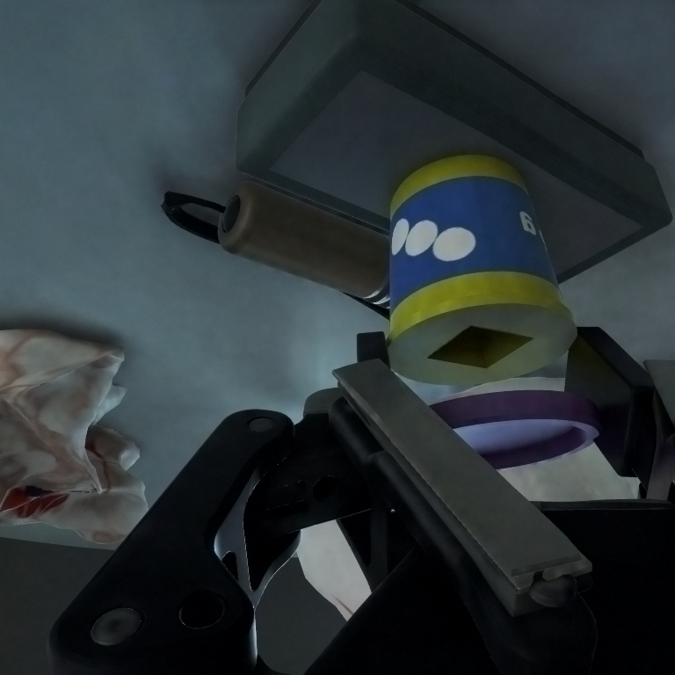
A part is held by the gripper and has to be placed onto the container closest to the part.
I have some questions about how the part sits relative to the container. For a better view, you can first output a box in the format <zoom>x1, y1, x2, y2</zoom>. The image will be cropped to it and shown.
<zoom>270, 180, 600, 510</zoom>
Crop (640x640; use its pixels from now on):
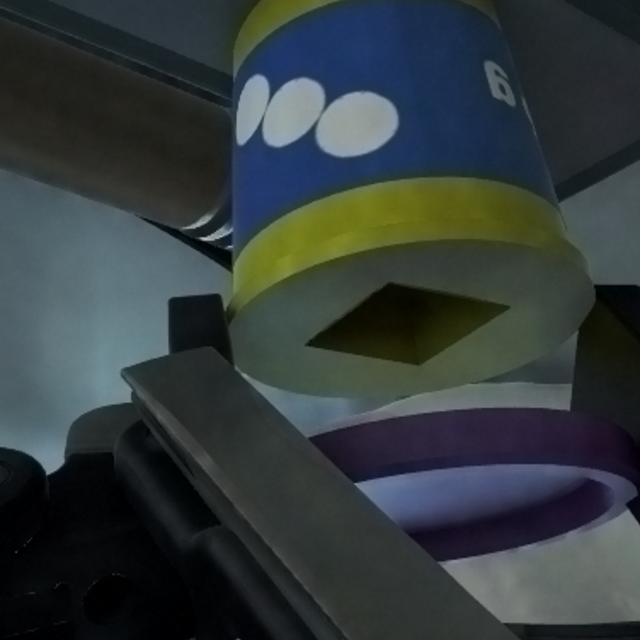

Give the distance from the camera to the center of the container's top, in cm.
17.0 cm

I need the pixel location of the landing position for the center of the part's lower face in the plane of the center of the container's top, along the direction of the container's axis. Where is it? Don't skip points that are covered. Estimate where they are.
[397, 332]

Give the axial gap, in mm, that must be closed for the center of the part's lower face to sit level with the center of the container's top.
20.1 mm

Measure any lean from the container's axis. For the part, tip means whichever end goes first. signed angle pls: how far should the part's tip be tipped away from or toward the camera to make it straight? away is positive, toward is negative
+2°

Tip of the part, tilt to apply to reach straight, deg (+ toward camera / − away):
-2°

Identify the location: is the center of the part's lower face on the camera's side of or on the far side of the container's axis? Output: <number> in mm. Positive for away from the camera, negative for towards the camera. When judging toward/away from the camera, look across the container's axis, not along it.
0.6

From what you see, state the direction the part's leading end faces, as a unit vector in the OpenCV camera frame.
[-0.07, -0.91, 0.41]

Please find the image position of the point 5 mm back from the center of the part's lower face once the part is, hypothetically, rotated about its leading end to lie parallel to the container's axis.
[423, 516]

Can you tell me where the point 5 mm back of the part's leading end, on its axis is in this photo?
[424, 516]

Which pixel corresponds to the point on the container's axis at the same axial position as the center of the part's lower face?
[427, 475]

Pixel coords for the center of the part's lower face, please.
[418, 477]

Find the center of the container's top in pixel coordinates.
[405, 329]

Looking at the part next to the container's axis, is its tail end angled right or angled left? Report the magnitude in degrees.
1 deg right

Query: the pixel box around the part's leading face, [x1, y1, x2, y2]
[214, 406, 634, 531]

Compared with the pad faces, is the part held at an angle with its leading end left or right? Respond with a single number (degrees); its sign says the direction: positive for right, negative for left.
-2
